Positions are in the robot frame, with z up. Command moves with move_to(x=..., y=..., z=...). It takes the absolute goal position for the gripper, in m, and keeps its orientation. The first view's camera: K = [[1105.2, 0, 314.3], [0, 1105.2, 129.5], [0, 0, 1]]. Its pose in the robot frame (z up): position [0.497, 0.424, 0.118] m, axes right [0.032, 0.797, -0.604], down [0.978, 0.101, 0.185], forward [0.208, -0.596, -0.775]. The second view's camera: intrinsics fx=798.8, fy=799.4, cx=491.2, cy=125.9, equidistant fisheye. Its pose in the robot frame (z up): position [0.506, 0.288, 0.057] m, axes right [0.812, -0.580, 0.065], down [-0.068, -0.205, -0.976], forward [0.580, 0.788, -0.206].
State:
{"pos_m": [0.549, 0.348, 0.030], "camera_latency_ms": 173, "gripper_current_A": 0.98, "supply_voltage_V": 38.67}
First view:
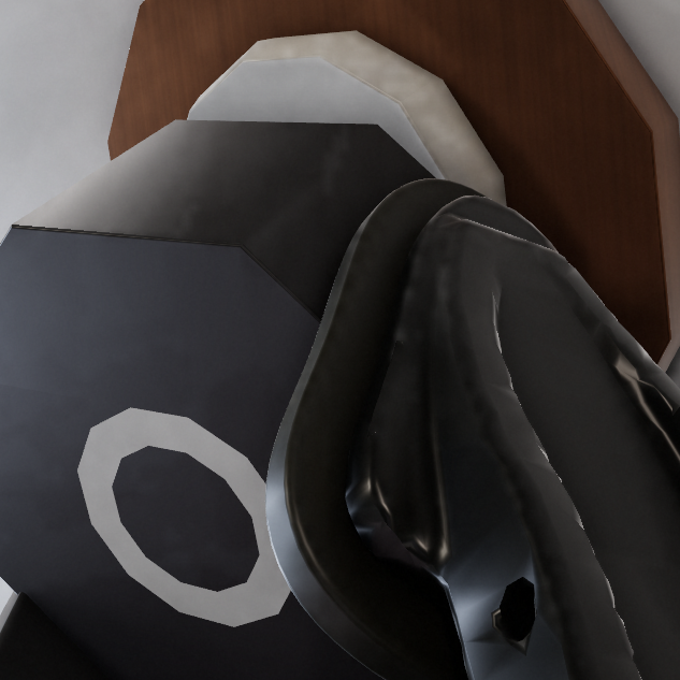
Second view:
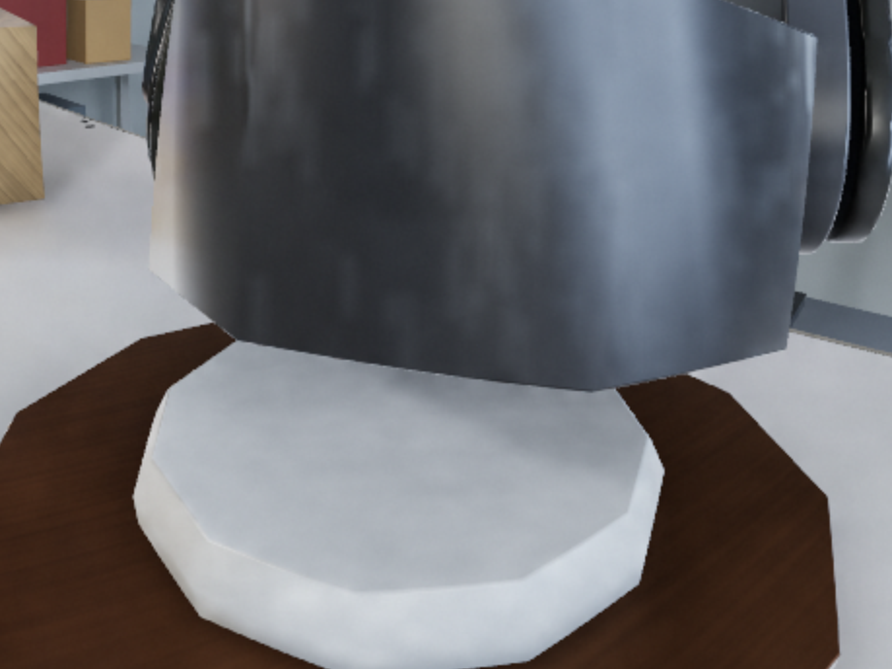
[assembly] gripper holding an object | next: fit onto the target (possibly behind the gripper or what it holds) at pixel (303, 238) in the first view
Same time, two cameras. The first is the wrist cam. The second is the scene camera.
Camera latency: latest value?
173 ms
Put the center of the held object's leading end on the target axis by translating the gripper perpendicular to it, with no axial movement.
move_to(x=0.537, y=0.341, z=0.030)
